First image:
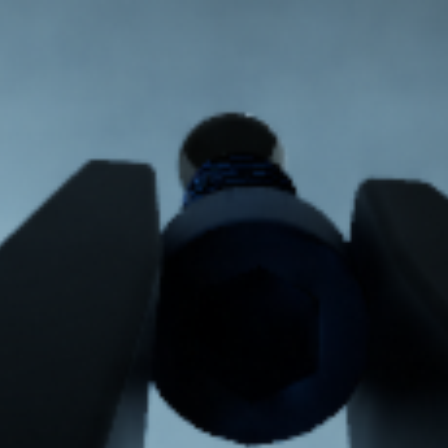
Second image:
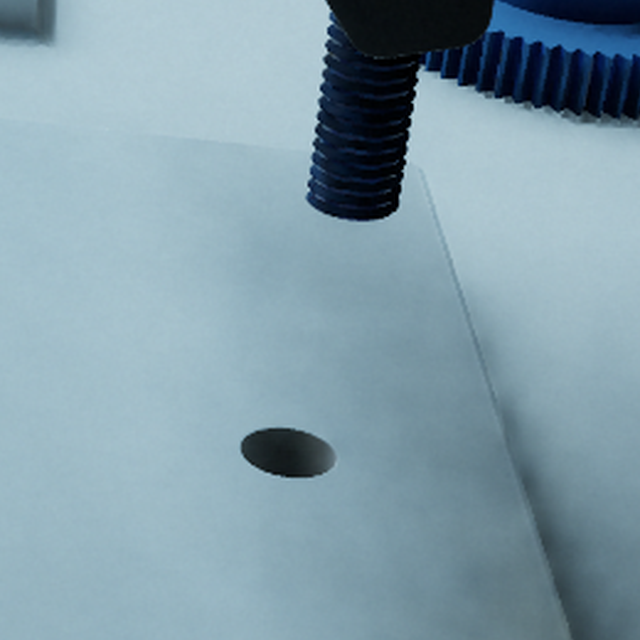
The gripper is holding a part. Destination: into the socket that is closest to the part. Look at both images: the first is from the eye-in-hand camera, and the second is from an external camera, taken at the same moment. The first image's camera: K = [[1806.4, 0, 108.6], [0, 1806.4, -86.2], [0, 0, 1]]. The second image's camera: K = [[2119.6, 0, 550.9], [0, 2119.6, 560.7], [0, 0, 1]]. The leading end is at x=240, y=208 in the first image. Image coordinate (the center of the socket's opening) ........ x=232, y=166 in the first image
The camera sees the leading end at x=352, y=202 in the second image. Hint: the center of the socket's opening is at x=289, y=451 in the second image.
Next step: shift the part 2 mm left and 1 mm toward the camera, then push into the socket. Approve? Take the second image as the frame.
Yes. It's already straight, so go ahead.
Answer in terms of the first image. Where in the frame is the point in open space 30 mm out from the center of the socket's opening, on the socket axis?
x=243, y=258
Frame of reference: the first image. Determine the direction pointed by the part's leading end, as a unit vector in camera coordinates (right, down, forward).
[0.04, -0.08, 1.00]
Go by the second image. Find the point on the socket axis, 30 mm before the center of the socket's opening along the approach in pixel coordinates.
x=330, y=160
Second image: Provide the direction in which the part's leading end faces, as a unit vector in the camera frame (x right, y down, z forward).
[-0.18, 0.83, 0.53]
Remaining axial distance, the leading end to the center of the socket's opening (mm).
26 mm
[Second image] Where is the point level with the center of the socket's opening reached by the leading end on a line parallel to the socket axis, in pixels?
x=315, y=451
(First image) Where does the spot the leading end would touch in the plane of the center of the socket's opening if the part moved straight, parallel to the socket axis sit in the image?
x=231, y=136
